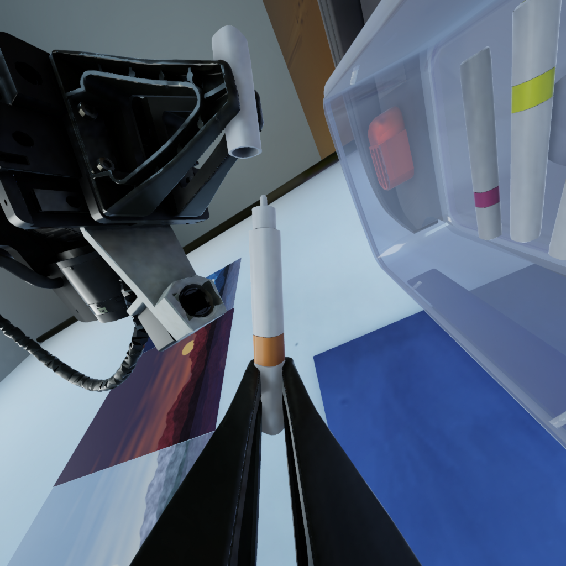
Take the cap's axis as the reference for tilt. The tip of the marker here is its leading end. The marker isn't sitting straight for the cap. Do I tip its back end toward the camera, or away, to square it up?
Away
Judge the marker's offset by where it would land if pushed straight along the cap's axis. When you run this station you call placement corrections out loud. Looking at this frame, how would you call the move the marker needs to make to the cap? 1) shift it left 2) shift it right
1
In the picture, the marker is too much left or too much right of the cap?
Too much right
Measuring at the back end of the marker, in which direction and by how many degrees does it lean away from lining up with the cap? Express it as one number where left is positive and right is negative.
+5°
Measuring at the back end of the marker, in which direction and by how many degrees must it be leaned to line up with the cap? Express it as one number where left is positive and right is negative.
-5°
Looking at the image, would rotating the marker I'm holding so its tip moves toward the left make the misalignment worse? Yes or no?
No
